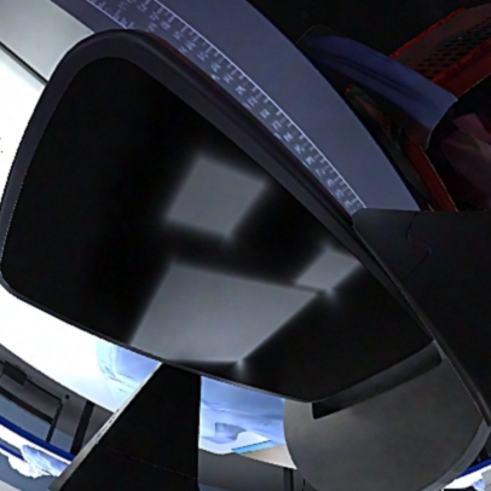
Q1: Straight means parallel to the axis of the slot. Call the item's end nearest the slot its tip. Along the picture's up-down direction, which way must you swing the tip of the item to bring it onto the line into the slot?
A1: Downward

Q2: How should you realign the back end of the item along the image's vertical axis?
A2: Tilt it up

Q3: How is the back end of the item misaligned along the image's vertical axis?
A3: Tilted down

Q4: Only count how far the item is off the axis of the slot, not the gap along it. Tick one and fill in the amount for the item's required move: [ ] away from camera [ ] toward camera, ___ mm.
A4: Away from camera, 2.1 mm

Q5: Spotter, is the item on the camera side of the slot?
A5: Yes

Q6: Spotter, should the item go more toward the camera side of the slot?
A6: No

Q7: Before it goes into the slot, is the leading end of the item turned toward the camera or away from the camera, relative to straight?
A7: away

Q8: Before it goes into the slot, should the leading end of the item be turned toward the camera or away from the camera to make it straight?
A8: toward

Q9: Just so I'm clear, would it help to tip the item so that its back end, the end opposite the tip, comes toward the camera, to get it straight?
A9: No

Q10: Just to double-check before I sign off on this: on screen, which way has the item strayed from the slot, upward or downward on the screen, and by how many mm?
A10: Upward, 7.6 mm

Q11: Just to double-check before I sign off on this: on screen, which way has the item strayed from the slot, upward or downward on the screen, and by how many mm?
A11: Upward, 7.6 mm

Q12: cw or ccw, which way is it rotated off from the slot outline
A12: ccw
